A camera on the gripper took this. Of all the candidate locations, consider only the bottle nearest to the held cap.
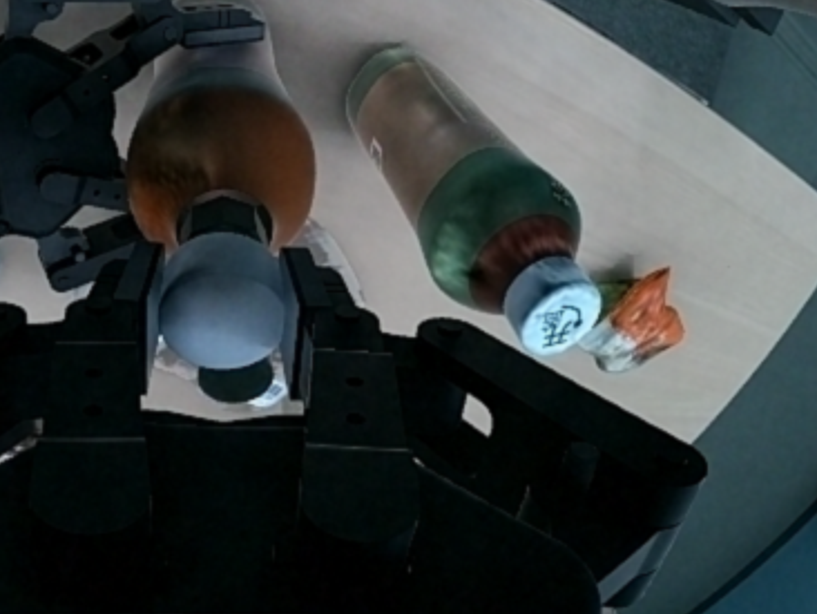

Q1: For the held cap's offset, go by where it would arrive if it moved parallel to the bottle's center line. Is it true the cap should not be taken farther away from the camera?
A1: No
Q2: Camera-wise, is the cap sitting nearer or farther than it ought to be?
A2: nearer
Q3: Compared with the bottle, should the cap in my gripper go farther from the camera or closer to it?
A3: It should go farther from the camera.
